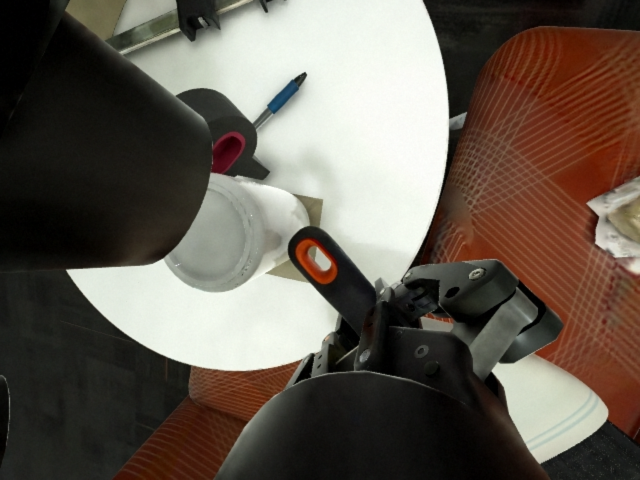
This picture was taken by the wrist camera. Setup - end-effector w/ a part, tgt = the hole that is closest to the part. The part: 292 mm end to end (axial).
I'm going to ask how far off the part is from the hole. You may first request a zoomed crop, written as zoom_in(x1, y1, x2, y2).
zoom_in(190, 110, 430, 350)
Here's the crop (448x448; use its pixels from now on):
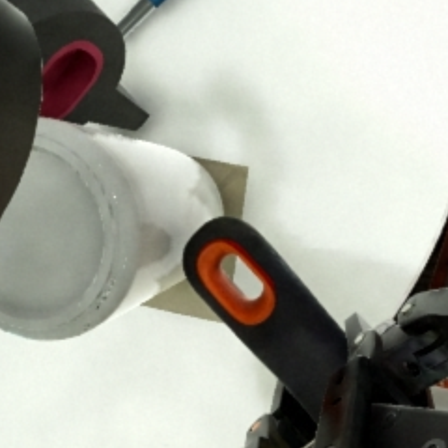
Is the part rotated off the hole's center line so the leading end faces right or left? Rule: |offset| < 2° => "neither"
neither
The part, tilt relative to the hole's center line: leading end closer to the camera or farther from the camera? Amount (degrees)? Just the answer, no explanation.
0°
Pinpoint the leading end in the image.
x=197, y=230
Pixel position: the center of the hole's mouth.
x=61, y=88
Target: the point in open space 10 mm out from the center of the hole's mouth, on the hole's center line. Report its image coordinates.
x=76, y=104
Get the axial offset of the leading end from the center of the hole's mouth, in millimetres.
87.2
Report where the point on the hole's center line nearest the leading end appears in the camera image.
x=195, y=231
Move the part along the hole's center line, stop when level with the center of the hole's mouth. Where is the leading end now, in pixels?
x=64, y=88
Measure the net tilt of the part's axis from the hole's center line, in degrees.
1
